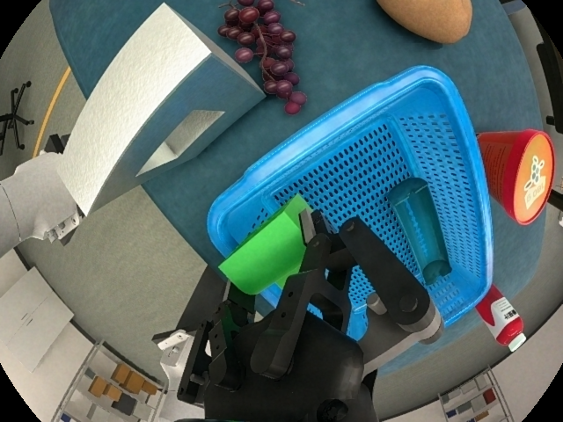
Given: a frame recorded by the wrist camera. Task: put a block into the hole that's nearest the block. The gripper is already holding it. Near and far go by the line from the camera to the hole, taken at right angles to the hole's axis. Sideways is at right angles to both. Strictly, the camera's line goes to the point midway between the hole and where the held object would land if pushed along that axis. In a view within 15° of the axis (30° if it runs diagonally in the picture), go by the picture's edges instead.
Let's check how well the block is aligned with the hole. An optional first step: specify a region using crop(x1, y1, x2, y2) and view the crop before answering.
crop(60, 0, 330, 270)
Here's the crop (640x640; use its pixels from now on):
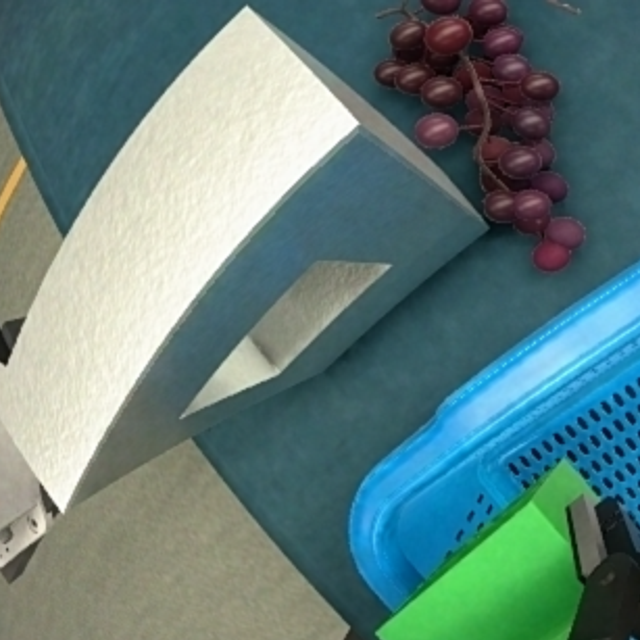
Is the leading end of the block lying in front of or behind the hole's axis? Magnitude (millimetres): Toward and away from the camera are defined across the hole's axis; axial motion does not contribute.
Can't tell exactly from this view: somewhere between 14 mm in front and 1 mm in front. A closer look or another angle would help.
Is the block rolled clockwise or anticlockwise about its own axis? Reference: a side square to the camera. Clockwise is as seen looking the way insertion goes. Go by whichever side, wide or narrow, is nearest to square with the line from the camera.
Anticlockwise
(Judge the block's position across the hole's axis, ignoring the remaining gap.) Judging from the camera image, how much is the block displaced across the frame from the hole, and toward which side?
3 mm toward the right
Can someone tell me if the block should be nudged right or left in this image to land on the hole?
It should be nudged left.
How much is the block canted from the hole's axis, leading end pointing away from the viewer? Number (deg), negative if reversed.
13.9
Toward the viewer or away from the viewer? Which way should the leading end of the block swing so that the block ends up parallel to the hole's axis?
Toward
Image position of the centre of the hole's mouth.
[292, 330]
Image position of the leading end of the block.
[477, 537]
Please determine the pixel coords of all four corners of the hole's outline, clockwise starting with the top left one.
[316, 260], [393, 264], [278, 374], [178, 419]
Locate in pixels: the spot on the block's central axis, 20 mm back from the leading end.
[519, 583]
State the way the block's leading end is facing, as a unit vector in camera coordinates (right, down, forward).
[-0.66, -0.75, -0.06]
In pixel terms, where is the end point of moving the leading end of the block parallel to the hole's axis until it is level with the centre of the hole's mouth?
[293, 317]
